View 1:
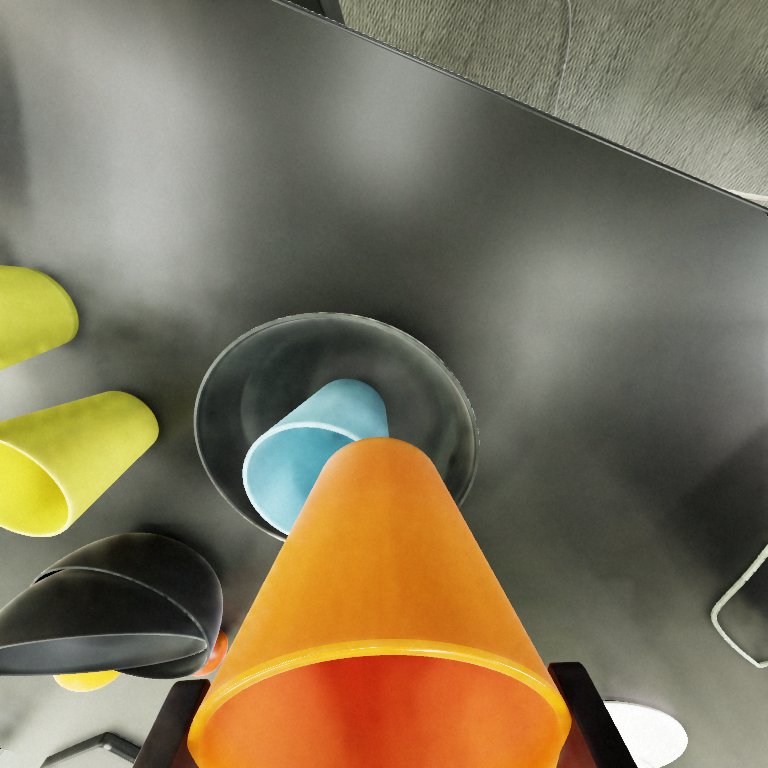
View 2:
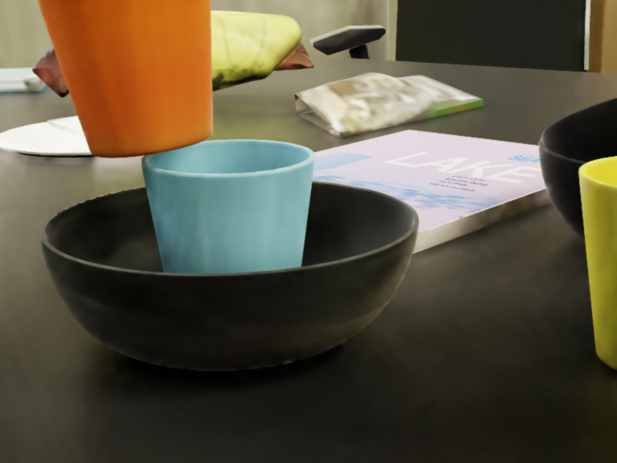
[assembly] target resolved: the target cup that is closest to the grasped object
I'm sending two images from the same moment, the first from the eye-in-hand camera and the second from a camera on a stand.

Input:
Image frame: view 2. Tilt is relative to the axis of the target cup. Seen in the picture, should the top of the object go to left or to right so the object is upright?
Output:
right

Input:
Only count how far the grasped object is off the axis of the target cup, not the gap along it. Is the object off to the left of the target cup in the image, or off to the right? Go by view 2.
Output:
It's off to the left.

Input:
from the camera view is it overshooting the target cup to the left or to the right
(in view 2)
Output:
to the left
